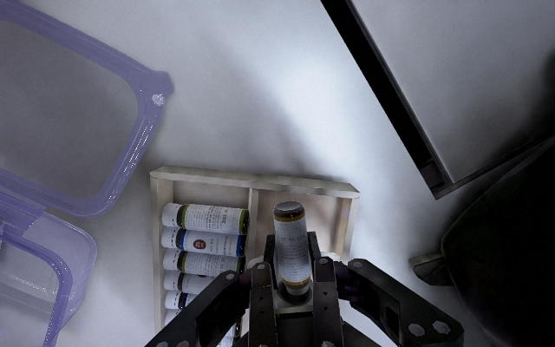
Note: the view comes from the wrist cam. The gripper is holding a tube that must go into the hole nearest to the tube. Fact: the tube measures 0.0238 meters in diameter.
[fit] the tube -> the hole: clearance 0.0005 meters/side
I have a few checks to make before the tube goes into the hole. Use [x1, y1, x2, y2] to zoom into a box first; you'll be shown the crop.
[220, 160, 380, 320]
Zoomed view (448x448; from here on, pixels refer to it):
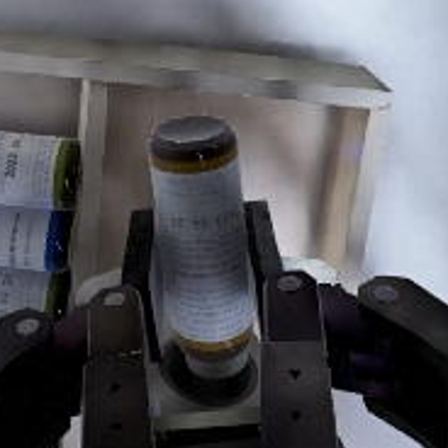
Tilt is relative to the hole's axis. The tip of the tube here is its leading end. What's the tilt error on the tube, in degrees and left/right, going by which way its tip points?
13° right
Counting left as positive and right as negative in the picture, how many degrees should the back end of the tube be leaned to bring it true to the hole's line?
-13°
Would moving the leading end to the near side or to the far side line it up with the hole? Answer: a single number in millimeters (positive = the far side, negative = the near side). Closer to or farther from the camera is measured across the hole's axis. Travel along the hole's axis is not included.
-2.4
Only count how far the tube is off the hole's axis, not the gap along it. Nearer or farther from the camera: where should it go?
nearer
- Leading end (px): (216, 356)
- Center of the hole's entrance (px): (208, 366)
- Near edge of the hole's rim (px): (203, 399)
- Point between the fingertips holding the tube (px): (204, 236)
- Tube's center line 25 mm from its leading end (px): (208, 280)
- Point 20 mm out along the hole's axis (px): (217, 307)
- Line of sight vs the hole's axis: 49°
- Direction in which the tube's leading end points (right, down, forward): [0.12, 0.97, 0.23]
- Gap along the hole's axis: 2.1 mm
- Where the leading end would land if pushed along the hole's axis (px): (215, 361)
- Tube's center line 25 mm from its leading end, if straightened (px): (228, 281)
